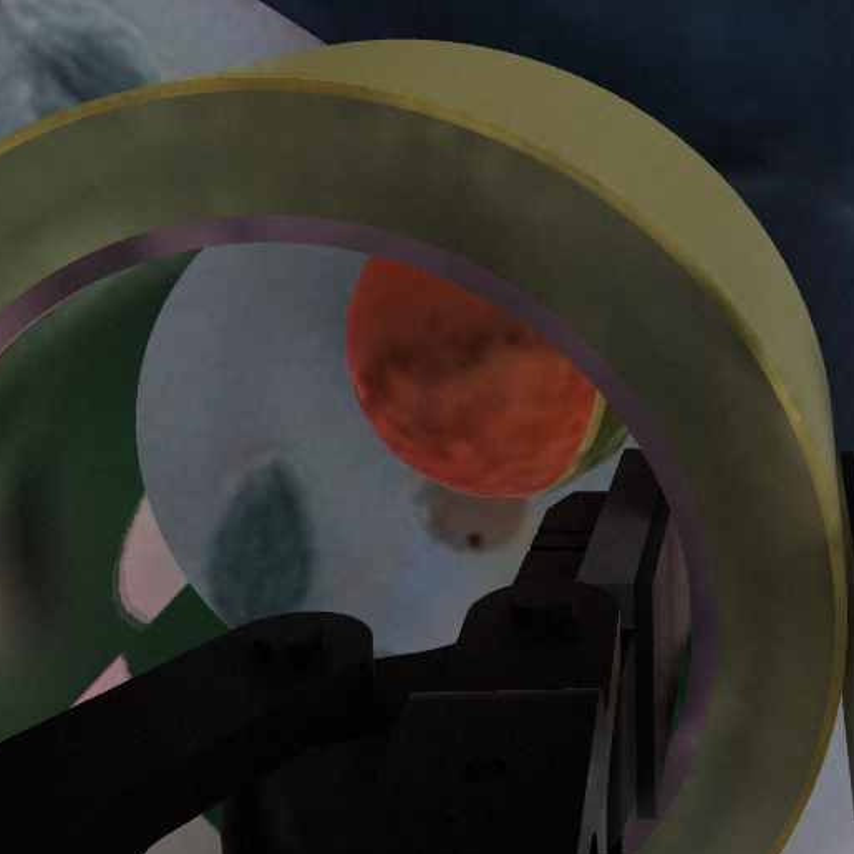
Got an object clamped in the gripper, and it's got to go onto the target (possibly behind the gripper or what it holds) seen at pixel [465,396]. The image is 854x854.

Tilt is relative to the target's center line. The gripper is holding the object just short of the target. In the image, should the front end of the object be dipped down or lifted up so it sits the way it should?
up
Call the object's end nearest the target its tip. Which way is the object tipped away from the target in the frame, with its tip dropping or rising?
dropping
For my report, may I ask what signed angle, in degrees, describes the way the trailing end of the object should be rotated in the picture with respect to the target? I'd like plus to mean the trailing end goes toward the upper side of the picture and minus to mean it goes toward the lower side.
-4°
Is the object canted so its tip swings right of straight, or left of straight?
Left
